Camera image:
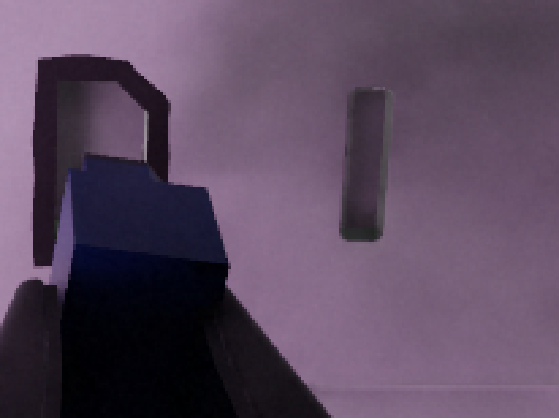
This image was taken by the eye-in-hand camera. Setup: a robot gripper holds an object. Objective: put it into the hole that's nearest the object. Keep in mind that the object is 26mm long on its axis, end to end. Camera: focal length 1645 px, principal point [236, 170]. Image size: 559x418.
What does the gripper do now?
Tilt the object's back end 4° closer to the camera, pivoting on its leading end. Then slide it straight in.
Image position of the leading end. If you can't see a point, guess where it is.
[111, 242]
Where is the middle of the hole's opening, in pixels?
[101, 165]
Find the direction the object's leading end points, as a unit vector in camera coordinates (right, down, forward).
[-0.12, -0.35, 0.93]
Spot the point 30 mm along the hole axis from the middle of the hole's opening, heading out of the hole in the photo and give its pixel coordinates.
[106, 261]
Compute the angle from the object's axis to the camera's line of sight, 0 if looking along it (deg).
23
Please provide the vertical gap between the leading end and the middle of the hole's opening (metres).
0.0247
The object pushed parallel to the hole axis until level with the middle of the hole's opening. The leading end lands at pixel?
[106, 165]
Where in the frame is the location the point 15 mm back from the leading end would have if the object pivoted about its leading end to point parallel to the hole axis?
[115, 301]
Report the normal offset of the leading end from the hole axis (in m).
0.0005
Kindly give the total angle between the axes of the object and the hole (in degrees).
4
